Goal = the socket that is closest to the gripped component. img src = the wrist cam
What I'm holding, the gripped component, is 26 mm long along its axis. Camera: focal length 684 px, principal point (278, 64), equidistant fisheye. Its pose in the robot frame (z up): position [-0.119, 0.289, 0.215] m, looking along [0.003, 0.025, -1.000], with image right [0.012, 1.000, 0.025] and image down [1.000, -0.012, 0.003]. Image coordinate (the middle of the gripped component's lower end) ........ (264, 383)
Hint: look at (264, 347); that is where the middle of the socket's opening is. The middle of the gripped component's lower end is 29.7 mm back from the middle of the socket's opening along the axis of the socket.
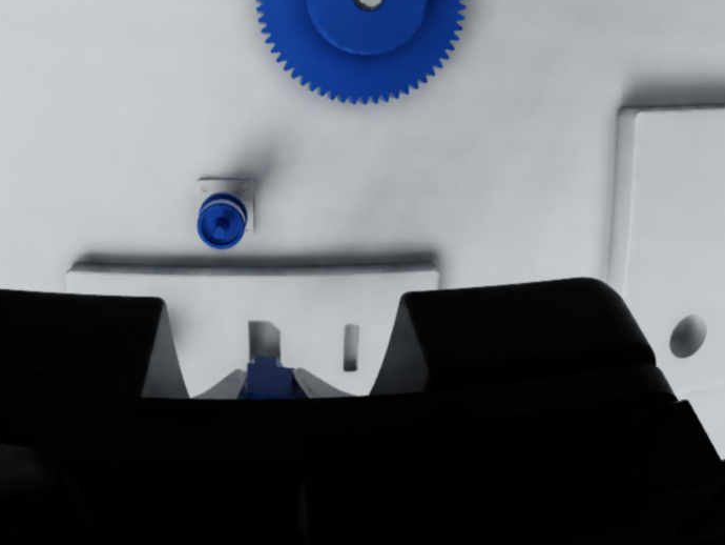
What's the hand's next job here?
Shift the gripped component 2.4 mm further from the camera. Then slide it straight in.
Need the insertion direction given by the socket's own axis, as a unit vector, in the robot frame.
[0.00, 0.00, -1.00]
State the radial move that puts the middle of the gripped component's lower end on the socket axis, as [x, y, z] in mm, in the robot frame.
[2.4, 0.2, 0.0]
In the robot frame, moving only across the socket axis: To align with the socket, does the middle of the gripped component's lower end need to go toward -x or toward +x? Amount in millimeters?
+x, 2.4 mm
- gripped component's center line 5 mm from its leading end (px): (265, 391)
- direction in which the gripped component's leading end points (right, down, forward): [-0.03, -0.01, 1.00]
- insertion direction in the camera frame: [-0.02, 0.00, 1.00]
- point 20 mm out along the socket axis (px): (265, 375)
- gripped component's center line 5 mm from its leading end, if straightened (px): (265, 391)
